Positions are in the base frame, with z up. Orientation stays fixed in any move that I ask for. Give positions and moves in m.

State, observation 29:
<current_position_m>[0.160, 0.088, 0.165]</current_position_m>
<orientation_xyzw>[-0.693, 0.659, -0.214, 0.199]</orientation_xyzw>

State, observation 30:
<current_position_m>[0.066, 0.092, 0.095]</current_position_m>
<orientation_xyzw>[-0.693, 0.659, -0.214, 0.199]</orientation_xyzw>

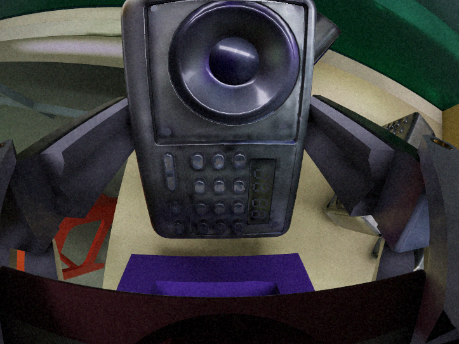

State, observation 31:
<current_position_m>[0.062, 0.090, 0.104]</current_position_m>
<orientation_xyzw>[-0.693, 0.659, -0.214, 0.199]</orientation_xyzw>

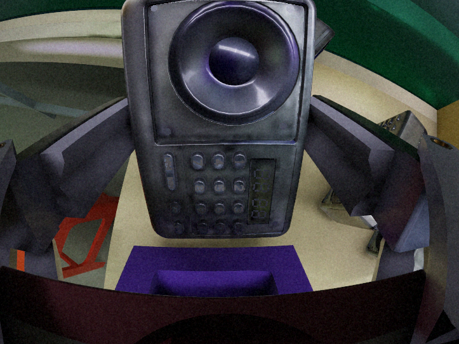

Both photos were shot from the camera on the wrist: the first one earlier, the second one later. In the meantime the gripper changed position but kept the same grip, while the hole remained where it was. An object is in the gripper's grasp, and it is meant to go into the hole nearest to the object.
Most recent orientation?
[-0.693, 0.659, -0.214, 0.199]

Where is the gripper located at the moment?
[0.062, 0.090, 0.104]
